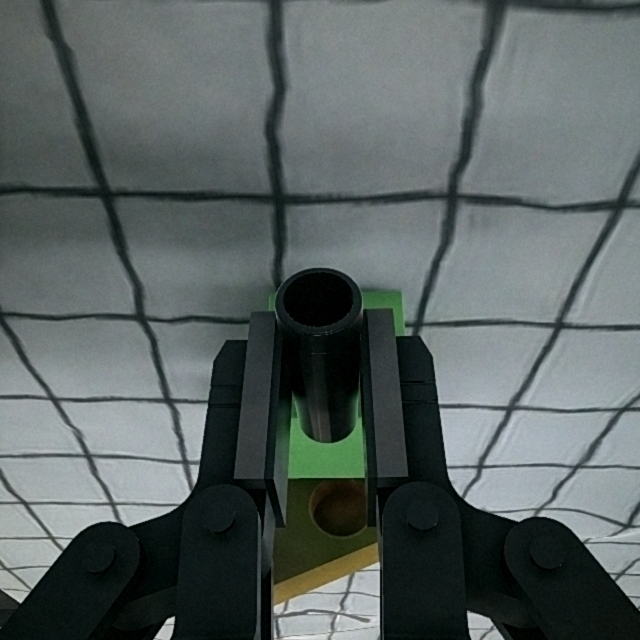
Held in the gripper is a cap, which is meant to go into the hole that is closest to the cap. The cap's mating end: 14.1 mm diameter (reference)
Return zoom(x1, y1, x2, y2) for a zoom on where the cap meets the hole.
zoom(150, 280, 490, 620)
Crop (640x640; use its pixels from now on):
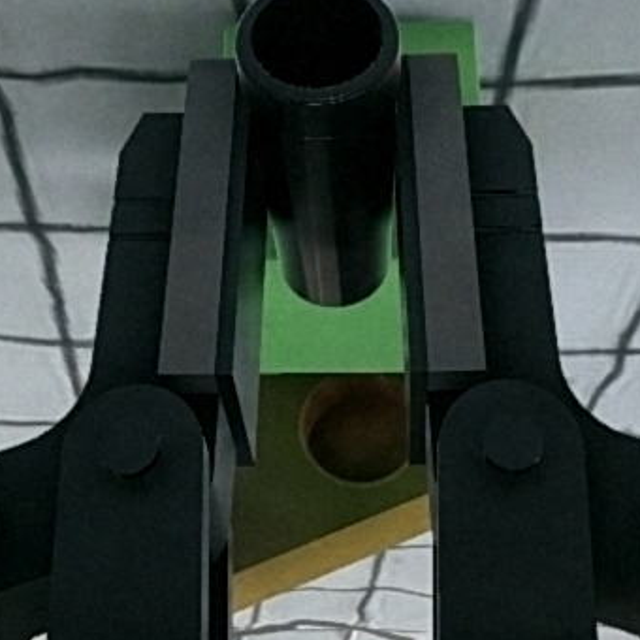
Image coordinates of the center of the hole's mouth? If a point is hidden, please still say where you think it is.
[360, 425]
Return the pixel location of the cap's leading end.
[335, 260]
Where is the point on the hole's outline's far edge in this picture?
[357, 371]
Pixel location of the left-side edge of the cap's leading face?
[279, 263]
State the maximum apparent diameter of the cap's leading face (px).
111 px
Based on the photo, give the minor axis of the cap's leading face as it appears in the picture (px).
97 px
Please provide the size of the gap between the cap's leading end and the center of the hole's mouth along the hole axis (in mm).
45.0 mm
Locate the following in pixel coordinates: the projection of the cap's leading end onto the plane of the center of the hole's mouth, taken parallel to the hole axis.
[344, 399]
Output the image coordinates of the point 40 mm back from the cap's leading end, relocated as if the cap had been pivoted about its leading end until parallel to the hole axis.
[322, 69]
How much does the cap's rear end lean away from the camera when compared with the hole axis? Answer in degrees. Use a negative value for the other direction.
+2
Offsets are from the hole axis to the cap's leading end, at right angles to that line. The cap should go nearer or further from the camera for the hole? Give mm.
Nearer, 4.1 mm.
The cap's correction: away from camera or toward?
Toward the camera.
